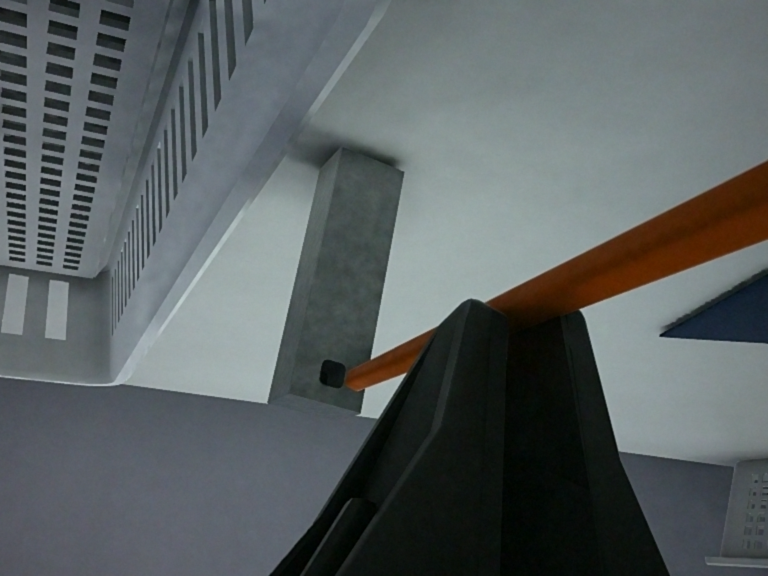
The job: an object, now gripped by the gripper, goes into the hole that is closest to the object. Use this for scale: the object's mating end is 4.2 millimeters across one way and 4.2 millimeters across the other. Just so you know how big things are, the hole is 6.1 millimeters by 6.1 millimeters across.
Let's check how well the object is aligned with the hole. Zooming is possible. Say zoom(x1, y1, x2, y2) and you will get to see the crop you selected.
zoom(290, 320, 430, 460)
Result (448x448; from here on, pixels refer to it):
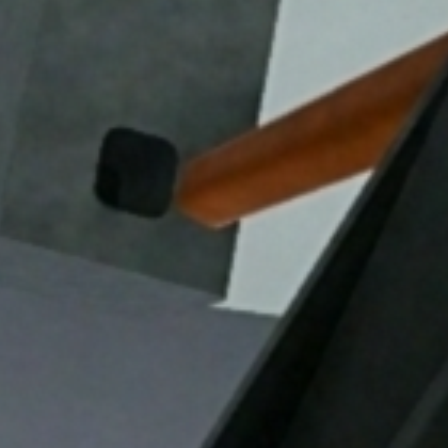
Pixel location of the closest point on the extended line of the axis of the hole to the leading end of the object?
(211, 140)
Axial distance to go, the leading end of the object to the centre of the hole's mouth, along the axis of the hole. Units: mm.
13 mm
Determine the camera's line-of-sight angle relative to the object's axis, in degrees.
27°
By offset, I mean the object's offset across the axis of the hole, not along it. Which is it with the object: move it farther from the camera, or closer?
Move it farther from the camera, 2 mm.
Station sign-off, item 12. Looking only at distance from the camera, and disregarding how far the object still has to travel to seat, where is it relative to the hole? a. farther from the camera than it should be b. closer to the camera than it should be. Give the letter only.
b
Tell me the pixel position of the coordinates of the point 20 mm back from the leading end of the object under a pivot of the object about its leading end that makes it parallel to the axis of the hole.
(336, 142)
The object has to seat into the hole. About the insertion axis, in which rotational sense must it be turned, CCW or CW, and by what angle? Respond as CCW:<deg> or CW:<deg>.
CCW:14
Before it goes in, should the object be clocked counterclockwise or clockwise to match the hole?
counterclockwise
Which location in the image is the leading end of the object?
(203, 194)
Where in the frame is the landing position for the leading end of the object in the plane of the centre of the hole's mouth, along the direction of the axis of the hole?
(128, 223)
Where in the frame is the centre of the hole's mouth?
(136, 172)
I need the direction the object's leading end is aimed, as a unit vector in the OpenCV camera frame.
[-0.44, 0.28, 0.85]
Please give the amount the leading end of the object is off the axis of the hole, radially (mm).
4 mm
